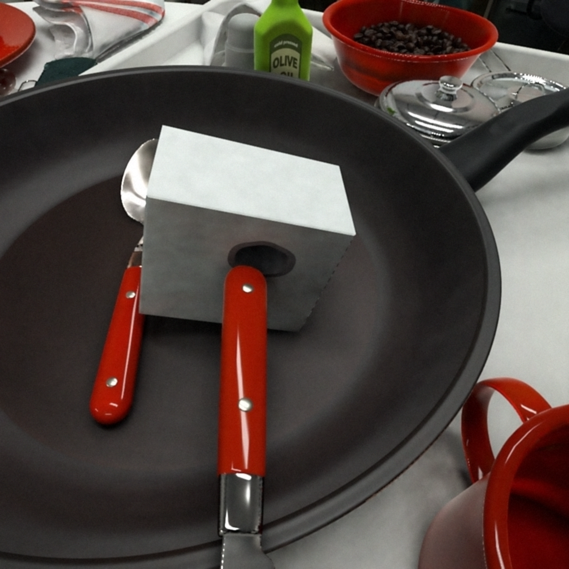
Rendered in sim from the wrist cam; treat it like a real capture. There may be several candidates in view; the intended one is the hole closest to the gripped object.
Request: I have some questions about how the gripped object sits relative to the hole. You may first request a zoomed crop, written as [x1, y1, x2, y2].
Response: [130, 180, 380, 430]
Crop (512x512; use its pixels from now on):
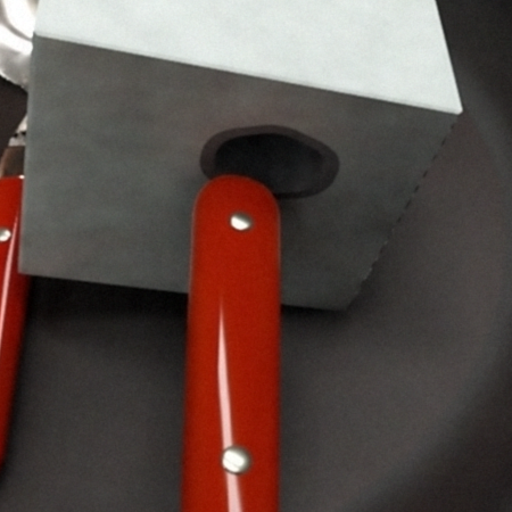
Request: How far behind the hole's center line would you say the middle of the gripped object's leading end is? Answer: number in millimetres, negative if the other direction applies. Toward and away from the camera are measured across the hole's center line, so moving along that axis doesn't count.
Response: +4.8
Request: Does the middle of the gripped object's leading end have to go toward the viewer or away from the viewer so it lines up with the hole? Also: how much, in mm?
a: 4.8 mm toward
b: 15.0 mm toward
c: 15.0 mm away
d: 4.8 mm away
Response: a
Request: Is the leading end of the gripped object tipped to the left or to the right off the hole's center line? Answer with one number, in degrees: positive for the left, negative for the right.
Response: -1
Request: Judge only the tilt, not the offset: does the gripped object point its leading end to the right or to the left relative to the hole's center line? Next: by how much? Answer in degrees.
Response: right, 1°
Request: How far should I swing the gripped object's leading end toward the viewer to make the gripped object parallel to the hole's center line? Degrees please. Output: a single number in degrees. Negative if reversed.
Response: +5
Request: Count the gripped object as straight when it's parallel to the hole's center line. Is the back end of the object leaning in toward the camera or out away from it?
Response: toward
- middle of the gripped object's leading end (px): (237, 182)
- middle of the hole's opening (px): (270, 164)
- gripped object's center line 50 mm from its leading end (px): (233, 383)
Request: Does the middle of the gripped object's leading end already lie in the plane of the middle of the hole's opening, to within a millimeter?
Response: yes
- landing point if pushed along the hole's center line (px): (237, 180)
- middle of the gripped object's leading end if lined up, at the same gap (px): (270, 166)
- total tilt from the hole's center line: 5°
